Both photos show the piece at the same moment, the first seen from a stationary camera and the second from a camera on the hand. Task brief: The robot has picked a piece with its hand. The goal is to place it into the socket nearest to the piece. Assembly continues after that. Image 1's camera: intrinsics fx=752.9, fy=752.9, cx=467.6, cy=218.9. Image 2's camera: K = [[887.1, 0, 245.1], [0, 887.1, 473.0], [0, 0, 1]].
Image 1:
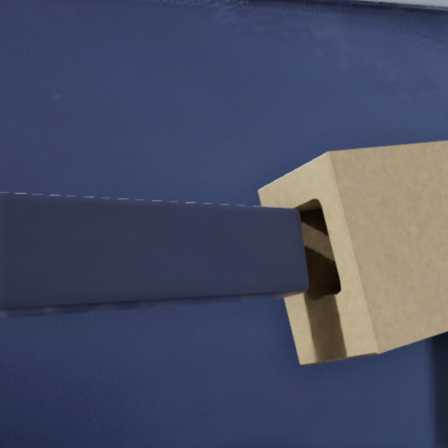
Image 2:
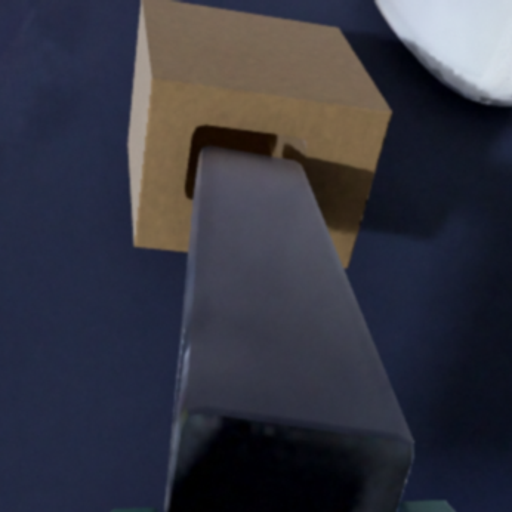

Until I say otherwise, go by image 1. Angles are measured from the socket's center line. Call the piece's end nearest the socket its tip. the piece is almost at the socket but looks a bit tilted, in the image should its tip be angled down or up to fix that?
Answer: its tip should be angled up.
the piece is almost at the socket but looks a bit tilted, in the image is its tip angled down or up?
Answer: its tip is angled down.
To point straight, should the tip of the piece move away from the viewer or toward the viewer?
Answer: toward
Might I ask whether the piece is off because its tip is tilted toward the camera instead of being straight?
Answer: No
